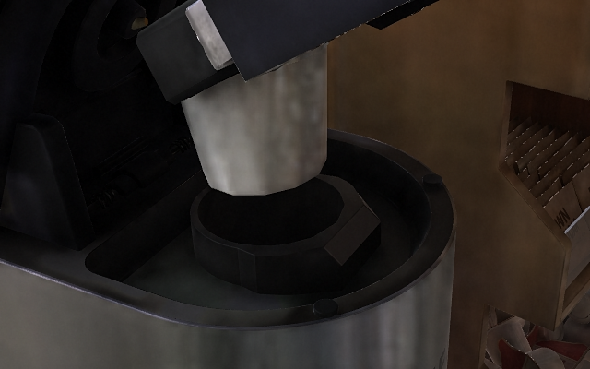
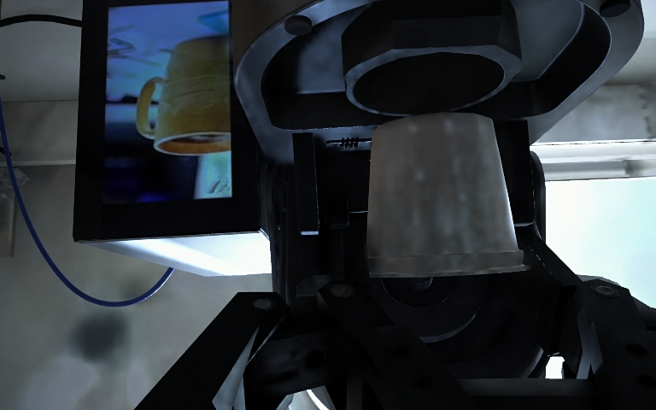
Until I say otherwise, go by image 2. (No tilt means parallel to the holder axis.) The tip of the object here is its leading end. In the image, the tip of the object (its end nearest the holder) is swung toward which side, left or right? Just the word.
right

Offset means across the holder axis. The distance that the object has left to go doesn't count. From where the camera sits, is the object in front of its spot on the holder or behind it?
behind

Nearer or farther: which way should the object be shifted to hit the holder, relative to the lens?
Nearer

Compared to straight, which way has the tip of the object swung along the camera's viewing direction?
Toward the camera

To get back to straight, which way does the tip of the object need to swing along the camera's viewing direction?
Away from the camera

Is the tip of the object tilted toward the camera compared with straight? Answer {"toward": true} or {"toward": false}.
{"toward": true}
